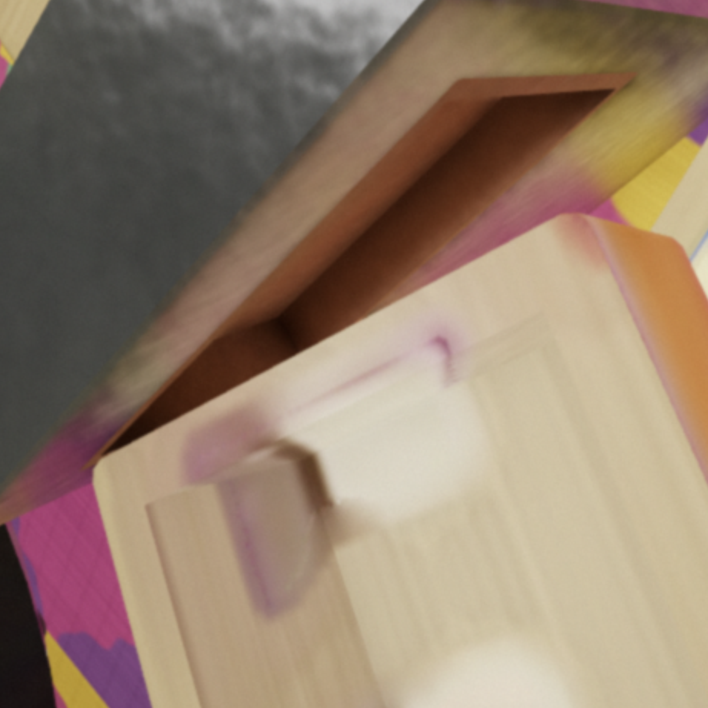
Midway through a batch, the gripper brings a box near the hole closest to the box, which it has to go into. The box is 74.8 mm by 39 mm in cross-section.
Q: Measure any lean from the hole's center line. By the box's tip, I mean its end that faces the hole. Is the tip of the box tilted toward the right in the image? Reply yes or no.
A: yes

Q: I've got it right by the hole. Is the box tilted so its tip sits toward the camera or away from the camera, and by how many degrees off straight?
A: Tip away from the camera, 3°

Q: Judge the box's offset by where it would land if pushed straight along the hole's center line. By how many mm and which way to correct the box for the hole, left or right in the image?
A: 1.0 mm right

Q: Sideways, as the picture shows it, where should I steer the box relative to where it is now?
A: Further right

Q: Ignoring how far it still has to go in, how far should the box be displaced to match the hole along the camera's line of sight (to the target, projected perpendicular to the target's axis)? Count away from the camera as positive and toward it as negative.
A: +3.4 mm

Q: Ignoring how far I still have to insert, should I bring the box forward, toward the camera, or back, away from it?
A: I should bring it back.
